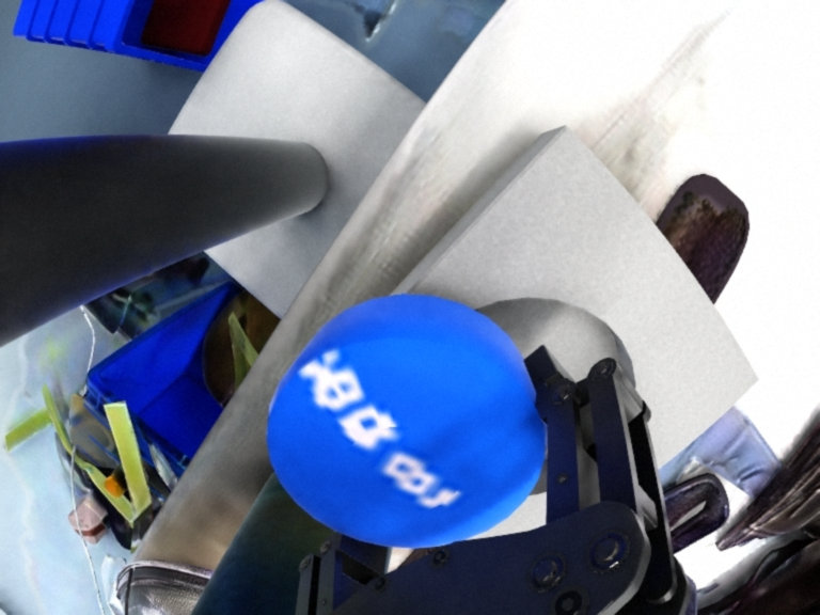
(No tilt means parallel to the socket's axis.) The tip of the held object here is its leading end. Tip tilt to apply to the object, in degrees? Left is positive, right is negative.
-4°
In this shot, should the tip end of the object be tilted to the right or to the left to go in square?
It should be tilted to the right.
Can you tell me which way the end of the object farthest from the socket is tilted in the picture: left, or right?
Right
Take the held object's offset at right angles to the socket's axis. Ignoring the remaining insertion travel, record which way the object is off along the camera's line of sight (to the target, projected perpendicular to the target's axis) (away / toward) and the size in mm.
Toward, 7 mm
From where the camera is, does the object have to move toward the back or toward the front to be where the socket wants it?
back
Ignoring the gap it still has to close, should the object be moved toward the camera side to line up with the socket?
No
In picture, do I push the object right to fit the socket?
Yes
